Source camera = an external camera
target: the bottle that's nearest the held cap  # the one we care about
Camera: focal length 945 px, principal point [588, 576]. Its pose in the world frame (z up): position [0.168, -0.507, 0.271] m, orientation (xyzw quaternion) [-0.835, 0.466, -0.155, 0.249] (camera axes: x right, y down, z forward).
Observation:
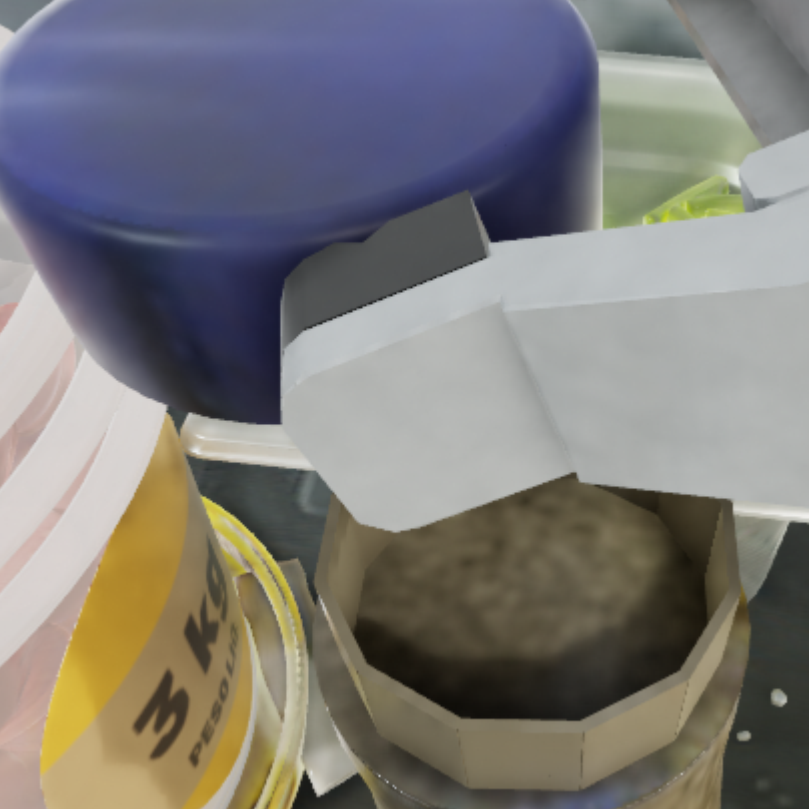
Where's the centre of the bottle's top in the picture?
[530, 542]
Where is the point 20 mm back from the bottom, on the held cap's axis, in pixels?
[287, 48]
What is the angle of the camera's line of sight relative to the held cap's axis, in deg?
55°
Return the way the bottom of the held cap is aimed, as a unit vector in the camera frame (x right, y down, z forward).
[0.02, 0.56, 0.83]
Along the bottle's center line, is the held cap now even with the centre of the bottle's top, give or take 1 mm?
no
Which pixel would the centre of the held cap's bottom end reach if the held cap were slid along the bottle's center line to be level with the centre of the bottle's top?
[377, 407]
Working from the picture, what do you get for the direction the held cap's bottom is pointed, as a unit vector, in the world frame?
[0.02, -0.04, -1.00]
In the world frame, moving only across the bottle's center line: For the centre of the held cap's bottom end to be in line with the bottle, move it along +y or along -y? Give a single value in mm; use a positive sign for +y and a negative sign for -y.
-28.9
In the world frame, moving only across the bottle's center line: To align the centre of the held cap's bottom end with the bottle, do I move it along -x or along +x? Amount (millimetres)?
-x, 7.5 mm
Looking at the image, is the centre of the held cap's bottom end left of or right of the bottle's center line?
left
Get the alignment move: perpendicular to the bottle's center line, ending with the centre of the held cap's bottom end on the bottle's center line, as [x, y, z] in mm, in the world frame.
[-7.5, -28.9, 0.0]
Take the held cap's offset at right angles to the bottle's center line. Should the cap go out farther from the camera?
No
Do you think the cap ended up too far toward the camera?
No
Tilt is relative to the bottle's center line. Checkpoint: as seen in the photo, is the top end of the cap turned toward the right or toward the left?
left
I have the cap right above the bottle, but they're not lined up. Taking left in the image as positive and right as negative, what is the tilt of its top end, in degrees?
3°
